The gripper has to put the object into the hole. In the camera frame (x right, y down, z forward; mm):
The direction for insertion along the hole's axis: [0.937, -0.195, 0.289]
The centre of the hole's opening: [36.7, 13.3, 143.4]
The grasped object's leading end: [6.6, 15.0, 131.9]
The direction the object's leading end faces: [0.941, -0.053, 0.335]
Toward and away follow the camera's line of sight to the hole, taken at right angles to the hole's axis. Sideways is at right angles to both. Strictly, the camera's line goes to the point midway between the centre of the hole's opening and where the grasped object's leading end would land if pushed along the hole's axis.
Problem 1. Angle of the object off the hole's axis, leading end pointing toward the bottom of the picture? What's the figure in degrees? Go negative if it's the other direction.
8

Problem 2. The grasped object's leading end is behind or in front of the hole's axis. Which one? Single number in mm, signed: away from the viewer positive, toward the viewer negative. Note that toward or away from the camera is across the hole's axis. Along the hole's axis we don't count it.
-2.9

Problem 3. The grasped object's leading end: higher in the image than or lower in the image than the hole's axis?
Higher

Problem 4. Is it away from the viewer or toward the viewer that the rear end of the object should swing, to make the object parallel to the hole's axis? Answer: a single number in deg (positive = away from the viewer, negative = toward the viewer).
4
